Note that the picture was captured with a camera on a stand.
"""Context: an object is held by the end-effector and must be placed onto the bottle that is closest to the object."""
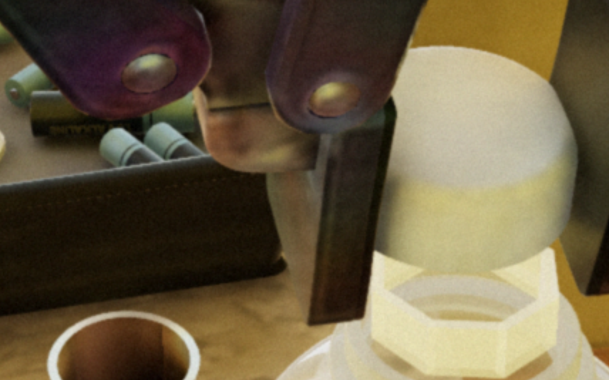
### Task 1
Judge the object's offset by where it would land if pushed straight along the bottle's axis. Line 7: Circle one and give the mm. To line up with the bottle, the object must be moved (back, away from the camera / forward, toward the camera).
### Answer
Back, away from the camera, 1.4 mm
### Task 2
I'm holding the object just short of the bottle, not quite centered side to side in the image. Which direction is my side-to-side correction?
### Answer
Rightward.
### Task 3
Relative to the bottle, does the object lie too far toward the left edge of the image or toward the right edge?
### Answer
It lies too far toward the left edge.
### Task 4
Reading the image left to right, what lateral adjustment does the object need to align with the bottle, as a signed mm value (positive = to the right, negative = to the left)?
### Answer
+2.3 mm
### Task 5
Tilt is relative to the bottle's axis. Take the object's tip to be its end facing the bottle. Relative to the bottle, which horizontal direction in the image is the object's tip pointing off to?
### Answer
Left
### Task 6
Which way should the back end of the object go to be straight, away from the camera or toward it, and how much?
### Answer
Away from the camera, 6 degrees.
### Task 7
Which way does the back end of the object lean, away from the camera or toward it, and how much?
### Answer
Toward the camera, 6 degrees.
